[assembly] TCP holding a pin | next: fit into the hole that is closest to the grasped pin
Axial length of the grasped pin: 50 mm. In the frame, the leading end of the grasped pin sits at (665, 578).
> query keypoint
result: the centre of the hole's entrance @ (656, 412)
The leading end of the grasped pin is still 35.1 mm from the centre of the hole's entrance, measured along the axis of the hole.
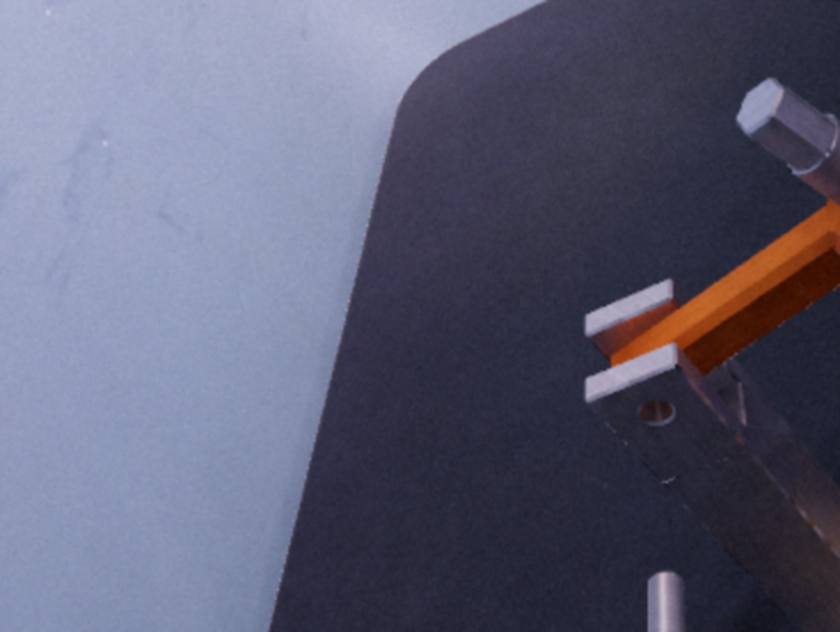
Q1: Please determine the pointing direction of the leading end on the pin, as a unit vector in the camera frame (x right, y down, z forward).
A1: [0.01, -0.56, 0.83]

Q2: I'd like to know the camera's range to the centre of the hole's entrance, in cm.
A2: 24.9 cm

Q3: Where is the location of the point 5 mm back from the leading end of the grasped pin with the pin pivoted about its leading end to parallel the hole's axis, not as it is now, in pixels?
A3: (667, 606)

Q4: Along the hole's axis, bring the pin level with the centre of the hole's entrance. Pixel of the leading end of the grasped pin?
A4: (658, 410)

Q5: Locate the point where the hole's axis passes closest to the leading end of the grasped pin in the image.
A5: (663, 581)
